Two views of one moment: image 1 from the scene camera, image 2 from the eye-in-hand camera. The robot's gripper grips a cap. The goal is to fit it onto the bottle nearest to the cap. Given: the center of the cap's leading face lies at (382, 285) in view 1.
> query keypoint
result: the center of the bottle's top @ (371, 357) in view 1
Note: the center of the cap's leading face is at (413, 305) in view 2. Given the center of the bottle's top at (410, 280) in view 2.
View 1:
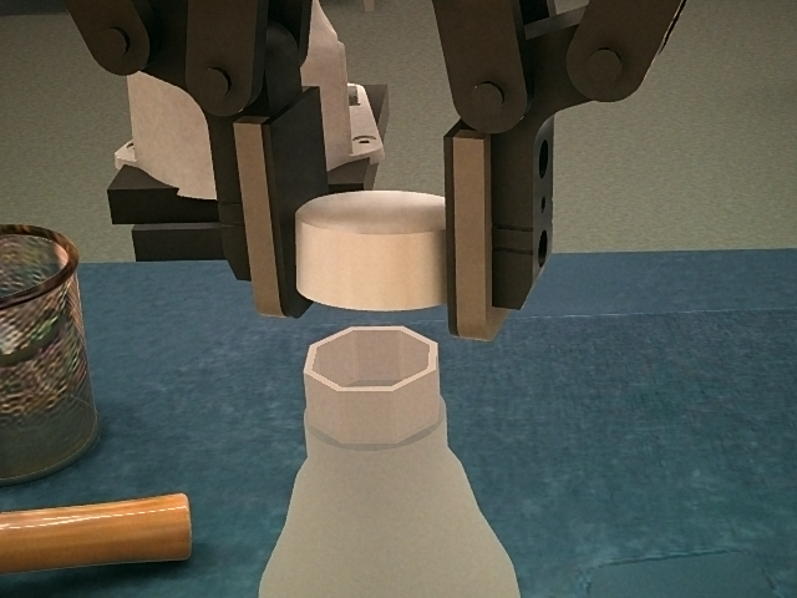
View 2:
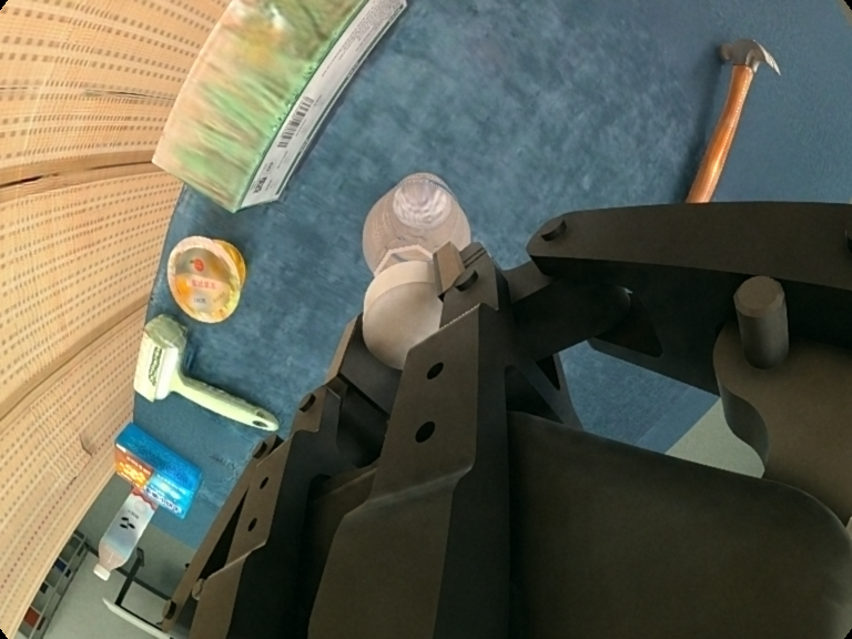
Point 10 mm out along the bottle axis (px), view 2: (408, 290)
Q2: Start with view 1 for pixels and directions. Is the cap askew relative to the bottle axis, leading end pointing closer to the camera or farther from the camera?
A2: Closer
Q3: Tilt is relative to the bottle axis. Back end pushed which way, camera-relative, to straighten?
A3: Toward the camera.
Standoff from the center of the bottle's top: 12.6 mm
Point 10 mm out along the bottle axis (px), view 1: (367, 307)
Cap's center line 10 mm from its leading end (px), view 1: (383, 230)
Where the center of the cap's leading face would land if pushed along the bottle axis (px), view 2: (414, 291)
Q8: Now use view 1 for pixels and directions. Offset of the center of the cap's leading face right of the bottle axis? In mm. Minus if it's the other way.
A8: 2.9
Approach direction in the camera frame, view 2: [0.01, -0.43, 0.90]
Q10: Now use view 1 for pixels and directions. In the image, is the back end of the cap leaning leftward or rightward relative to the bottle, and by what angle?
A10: Rightward, 4°
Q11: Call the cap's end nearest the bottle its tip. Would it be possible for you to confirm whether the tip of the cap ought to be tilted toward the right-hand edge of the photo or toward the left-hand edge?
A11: It ought to be tilted toward the right-hand edge.
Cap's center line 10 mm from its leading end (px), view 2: (416, 324)
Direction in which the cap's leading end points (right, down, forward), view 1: [-0.01, 0.96, 0.29]
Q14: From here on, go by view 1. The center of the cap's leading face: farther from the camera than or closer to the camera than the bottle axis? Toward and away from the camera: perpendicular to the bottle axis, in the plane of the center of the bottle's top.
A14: Farther
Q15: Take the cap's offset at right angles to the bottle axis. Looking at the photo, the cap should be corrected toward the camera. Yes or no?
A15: Yes
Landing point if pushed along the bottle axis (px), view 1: (386, 347)
